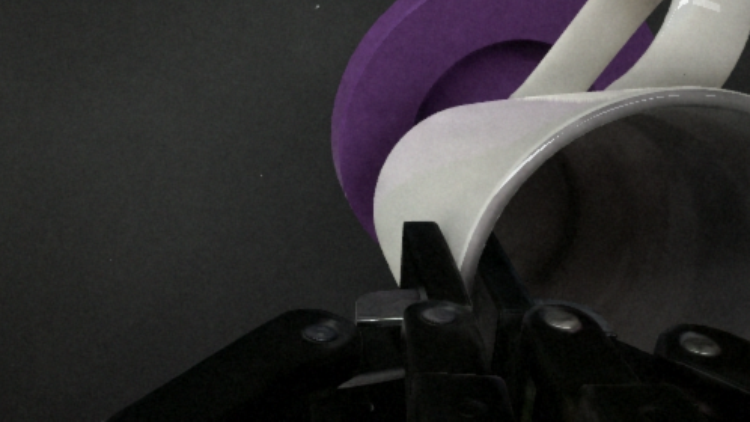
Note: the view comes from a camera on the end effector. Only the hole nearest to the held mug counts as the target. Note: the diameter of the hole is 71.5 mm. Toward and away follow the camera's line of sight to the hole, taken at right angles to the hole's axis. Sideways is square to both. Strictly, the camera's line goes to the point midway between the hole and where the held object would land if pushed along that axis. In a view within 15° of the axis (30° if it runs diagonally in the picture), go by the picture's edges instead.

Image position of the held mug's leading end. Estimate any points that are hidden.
(475,206)

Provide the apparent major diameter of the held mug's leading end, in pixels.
207 px

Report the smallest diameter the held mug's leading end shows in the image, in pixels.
199 px

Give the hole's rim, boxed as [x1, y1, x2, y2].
[410, 39, 599, 221]

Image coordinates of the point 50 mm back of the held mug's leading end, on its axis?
(527,236)

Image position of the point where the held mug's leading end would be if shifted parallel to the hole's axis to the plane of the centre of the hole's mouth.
(446,171)

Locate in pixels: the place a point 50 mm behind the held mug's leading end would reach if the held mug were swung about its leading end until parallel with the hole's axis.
(541,287)

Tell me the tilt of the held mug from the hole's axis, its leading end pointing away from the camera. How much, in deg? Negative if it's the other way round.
+17

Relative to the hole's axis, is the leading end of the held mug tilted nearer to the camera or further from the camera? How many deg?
Further, 17°

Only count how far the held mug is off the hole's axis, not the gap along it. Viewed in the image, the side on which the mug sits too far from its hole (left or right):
Left
